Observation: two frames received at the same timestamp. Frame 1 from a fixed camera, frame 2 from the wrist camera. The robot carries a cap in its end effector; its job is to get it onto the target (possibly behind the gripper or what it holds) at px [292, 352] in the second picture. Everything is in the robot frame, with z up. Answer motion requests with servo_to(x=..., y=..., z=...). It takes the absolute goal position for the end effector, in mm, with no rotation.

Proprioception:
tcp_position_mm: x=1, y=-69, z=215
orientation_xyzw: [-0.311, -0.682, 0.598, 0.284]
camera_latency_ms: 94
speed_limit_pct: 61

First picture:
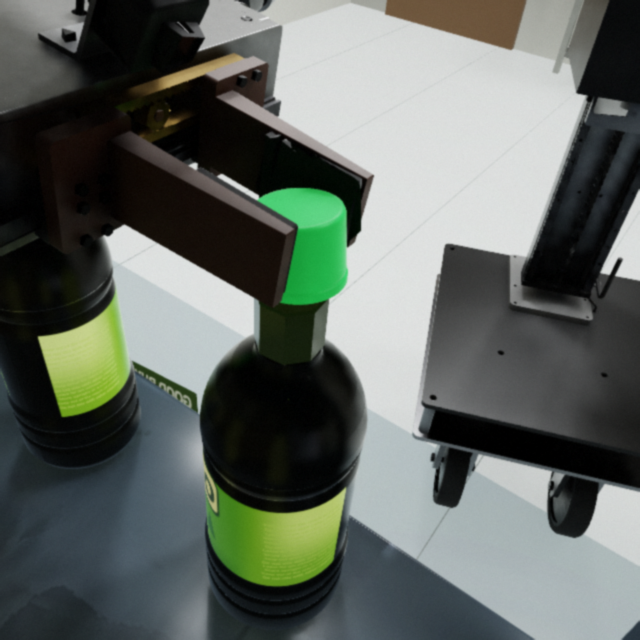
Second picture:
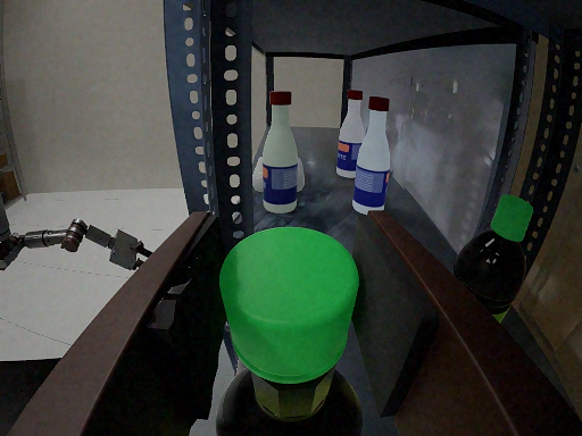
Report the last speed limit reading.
61%
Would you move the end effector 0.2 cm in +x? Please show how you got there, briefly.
Now at x=1, y=-69, z=215
Move by x=2, y=0, z=0
x: 1 + 2 = 3
y: -69 + 0 = -69
z: 215 + 0 = 215
So: servo_to(x=3, y=-69, z=215)
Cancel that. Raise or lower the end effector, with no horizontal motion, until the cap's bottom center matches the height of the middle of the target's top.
servo_to(x=1, y=-69, z=208)
